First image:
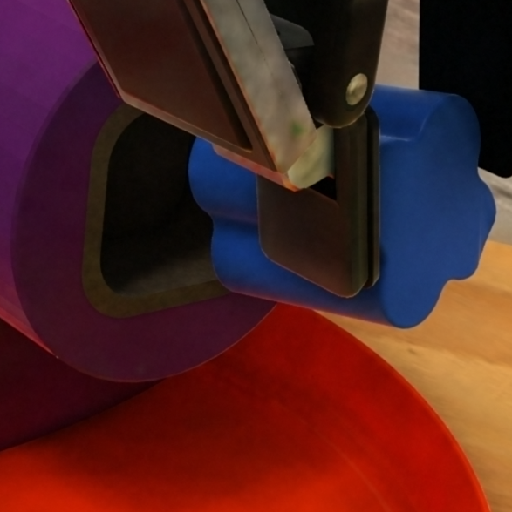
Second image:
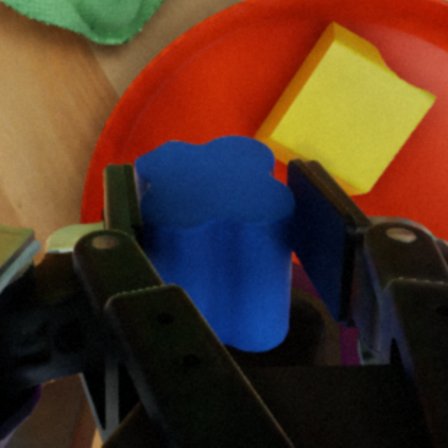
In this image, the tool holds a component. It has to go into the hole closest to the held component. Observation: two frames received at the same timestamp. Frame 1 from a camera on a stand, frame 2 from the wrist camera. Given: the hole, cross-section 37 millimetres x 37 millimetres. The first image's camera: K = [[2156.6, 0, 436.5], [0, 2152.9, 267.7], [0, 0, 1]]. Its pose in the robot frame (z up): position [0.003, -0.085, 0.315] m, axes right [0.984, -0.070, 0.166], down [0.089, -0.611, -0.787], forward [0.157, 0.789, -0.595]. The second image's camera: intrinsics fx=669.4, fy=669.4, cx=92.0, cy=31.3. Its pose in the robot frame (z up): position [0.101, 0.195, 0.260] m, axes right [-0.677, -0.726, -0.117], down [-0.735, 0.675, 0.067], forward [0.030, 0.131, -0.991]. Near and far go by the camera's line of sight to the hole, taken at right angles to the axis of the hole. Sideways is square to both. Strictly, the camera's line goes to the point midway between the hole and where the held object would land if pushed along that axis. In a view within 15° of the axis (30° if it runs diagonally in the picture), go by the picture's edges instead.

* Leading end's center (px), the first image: [261, 181]
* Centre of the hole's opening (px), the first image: [187, 197]
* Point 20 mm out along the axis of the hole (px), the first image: [254, 236]
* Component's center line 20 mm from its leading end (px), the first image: [345, 196]
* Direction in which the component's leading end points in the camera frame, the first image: [-0.80, -0.16, 0.58]
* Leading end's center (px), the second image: [211, 299]
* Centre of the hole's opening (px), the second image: [255, 324]
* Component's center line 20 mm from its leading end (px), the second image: [210, 241]
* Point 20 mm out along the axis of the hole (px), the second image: [270, 260]
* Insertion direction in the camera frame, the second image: [-0.13, 0.95, 0.28]
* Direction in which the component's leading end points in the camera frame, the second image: [0.08, 0.91, 0.41]
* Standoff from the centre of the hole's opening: 5.8 mm
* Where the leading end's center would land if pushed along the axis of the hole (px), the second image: [207, 317]
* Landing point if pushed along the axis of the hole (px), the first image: [242, 170]
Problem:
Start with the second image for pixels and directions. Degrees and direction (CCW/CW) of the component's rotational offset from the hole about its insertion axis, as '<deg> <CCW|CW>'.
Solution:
19 CCW
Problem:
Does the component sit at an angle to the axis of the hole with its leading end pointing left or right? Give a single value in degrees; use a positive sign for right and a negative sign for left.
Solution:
9
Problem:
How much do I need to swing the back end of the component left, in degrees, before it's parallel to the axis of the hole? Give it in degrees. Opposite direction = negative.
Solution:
-9
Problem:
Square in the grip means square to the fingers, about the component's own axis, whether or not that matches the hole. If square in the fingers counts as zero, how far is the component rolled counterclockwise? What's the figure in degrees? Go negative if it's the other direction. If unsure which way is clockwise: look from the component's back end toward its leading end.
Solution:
1
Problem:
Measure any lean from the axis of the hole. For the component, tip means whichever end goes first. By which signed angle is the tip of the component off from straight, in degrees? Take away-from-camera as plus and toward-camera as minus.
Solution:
+11°
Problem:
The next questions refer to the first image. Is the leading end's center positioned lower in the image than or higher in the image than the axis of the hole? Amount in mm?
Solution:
9.3 mm higher
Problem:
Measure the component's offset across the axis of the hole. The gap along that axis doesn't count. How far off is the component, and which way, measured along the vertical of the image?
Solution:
9.3 mm toward the top
